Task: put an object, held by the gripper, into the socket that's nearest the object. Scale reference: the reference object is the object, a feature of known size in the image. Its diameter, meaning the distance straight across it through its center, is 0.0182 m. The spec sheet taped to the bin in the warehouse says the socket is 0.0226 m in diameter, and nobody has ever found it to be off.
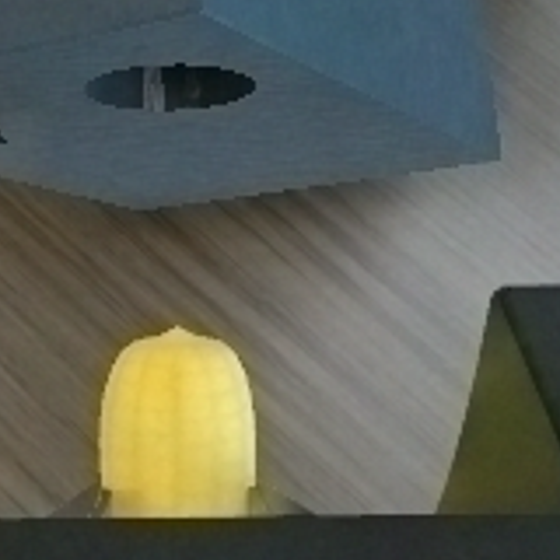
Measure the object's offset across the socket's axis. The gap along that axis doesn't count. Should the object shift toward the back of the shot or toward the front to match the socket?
Toward the back
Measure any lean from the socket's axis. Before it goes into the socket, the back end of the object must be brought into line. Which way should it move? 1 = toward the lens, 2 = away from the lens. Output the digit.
1
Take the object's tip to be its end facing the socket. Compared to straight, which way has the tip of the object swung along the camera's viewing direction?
Toward the camera
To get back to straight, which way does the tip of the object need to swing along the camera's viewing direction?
Away from the camera
